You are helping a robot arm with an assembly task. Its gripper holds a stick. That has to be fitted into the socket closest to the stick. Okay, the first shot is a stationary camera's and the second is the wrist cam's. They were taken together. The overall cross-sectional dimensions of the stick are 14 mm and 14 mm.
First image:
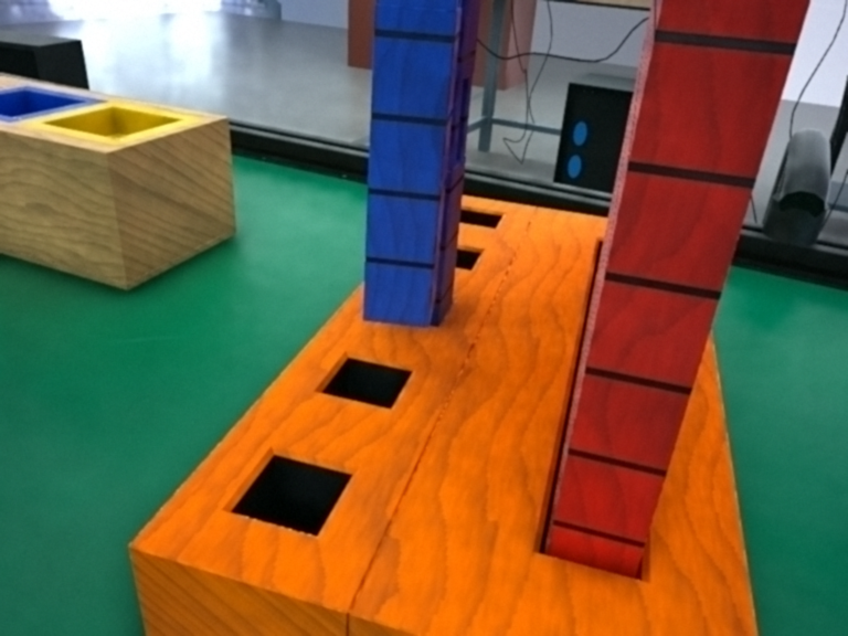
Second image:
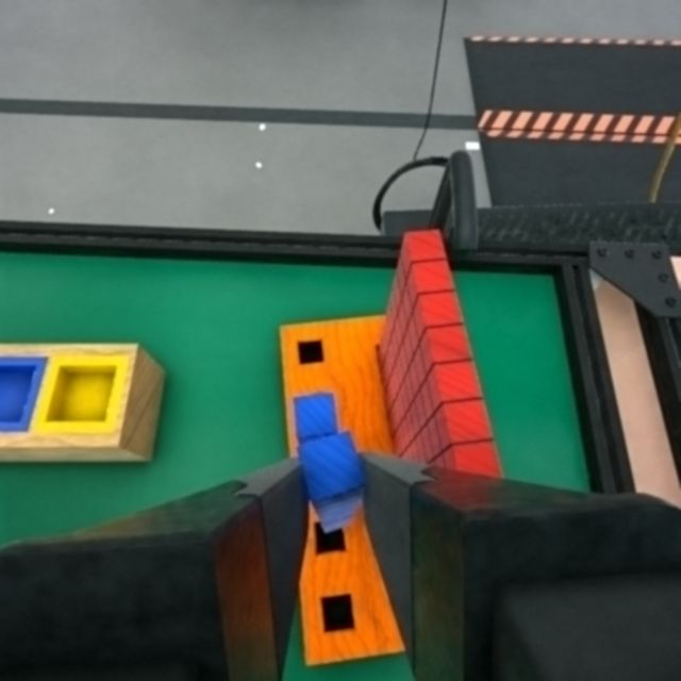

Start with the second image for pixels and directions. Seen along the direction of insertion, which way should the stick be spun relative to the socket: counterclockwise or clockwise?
It should be spun clockwise.

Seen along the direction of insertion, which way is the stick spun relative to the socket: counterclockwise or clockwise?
It's spun counterclockwise.

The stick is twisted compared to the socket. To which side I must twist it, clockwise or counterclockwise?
Clockwise

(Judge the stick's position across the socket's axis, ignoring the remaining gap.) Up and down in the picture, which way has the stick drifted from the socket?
Up

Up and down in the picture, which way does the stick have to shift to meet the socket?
Down

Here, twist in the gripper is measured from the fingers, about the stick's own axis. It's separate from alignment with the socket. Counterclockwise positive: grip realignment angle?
-13°

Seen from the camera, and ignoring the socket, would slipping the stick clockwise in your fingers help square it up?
Yes

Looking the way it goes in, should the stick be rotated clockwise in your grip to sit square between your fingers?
Yes

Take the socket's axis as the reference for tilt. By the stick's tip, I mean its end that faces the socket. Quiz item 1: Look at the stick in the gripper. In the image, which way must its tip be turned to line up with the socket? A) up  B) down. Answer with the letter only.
A

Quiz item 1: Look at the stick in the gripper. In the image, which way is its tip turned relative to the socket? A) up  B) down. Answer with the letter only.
B

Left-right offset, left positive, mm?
-2.1 mm
